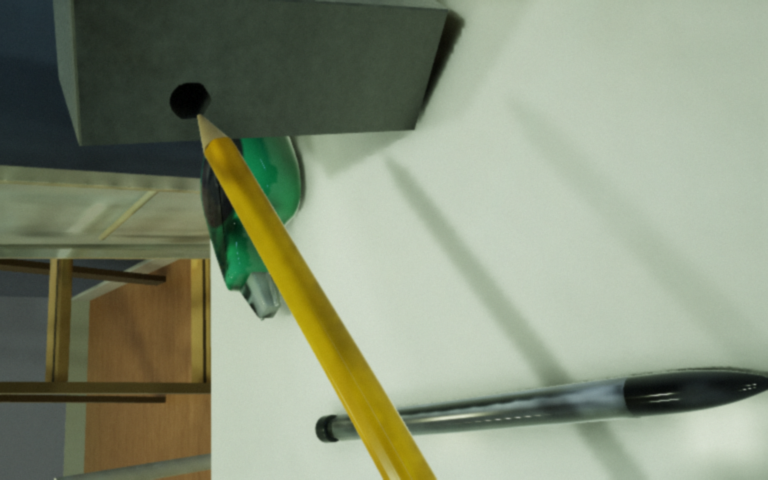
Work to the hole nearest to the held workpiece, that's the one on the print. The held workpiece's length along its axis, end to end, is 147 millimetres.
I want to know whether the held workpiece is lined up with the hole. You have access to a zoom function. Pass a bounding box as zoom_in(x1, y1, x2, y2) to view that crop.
zoom_in(90, 0, 270, 180)
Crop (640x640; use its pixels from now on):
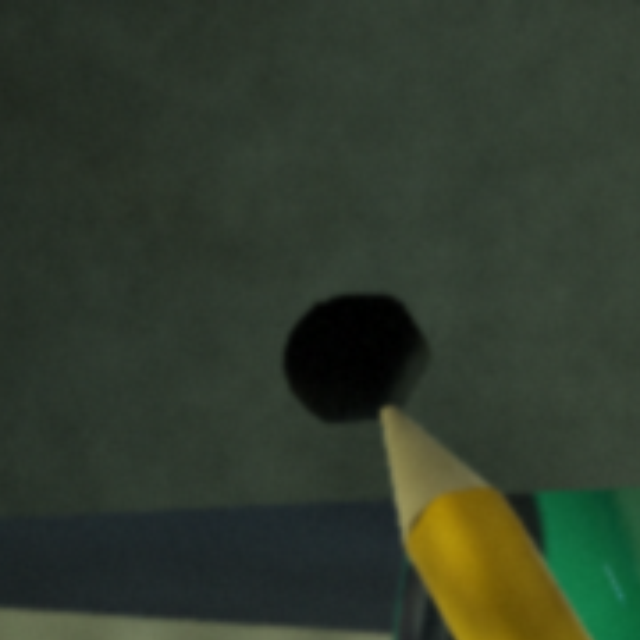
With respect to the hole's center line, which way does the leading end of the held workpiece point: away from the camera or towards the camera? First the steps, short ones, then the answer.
Leading end at (387, 409)
20 mm back along its center line: (494, 593)
If it were straight, that would be at (479, 571)
The difference has a component of 27.4 px away from the camera
At about 13.65 px/mm, that's 27.4 / 13.65 = 2.0 mm
Its tail end leans asin(2.0 / 20) = 6° that way, so its leading end points towards the camera
Answer: Towards
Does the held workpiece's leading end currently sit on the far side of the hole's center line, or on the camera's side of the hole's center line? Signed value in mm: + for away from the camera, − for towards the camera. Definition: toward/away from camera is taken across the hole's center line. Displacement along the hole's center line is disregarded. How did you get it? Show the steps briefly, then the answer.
Leading end at (387, 409), hole at (357, 359)
Gap along the axis ≈ 12.7 mm
Pushed straight in, it lands at (336, 320)
Its miss has a component of 44.7 px towards the camera
Scale that way ≈ 13.12 px/mm
Offset = 44.7 / 13.12 = 3.4 mm
Answer: -3.4
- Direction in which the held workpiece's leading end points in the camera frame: [-0.49, -0.67, 0.57]
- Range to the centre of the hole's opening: 17.1 cm
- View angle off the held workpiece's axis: 38°
